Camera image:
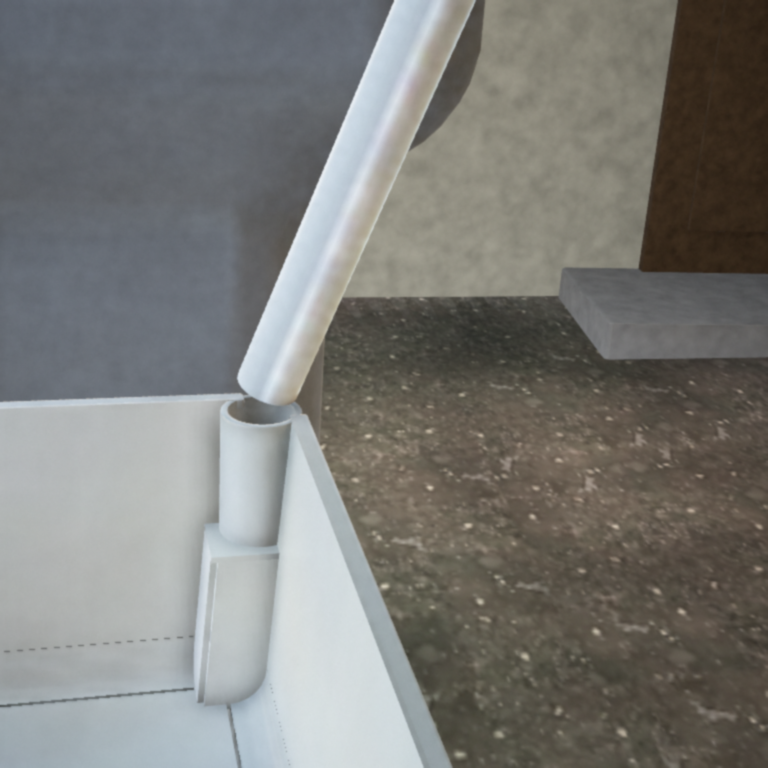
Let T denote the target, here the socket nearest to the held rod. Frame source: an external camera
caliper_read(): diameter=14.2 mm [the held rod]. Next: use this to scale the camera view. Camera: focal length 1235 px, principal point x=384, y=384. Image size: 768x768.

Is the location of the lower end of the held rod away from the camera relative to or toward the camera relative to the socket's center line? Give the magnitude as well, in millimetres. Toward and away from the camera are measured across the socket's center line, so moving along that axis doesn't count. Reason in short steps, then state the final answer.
Bottom at x=266, y=387, socket at x=261, y=409
Gap along the axis ≈ 3.8 mm
Pushed straight in, it lands at x=266, y=402
Its miss has a component of 7.3 px away from the camera
Scale that way ≈ 1.81 px/mm
Offset = 7.3 / 1.81 = 4.0 mm
So: Away, 4.0 mm
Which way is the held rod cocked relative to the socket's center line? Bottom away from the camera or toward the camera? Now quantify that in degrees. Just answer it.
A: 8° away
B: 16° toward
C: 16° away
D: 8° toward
A
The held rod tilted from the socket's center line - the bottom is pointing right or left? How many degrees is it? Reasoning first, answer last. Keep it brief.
Bottom at x=266, y=387
50 mm back along its center line: x=350, y=194
If it were straight, that would be at x=272, y=169
The difference has a component of 77.9 px right
At about 4.79 px/mm, that's 77.9 / 4.79 = 16.3 mm
Its rear end leans asin(16.3 / 50) = 19° that way, so its bottom points left
So: Left, 19°
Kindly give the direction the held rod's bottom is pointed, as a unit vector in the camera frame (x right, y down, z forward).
[-0.39, 0.80, 0.45]
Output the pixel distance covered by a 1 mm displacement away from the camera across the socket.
1.8
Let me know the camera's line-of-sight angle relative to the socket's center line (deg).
66°
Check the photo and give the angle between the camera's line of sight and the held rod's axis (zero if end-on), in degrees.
61°
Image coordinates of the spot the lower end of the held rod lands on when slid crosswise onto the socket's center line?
x=261, y=394
